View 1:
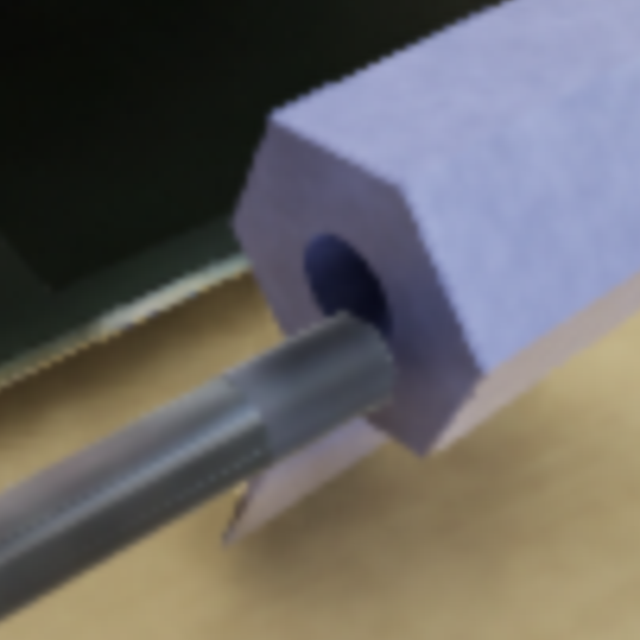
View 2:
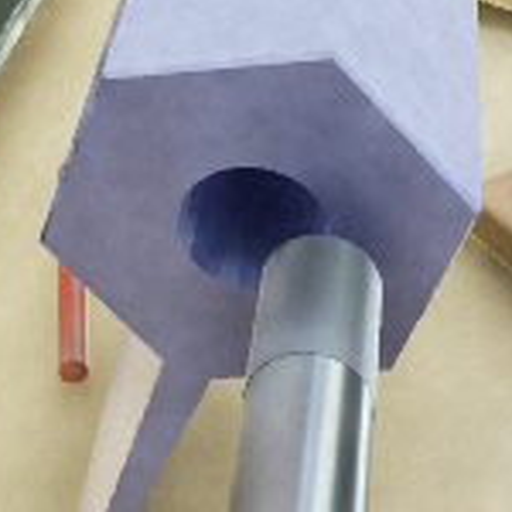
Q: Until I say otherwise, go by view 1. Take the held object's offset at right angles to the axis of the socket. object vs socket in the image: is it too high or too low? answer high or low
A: low
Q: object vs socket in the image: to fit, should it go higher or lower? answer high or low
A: high
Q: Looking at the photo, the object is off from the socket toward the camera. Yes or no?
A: Yes
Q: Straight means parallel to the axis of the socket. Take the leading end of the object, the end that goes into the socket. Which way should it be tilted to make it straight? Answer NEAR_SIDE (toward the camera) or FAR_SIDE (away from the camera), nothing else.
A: NEAR_SIDE
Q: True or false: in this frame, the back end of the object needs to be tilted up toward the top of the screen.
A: False
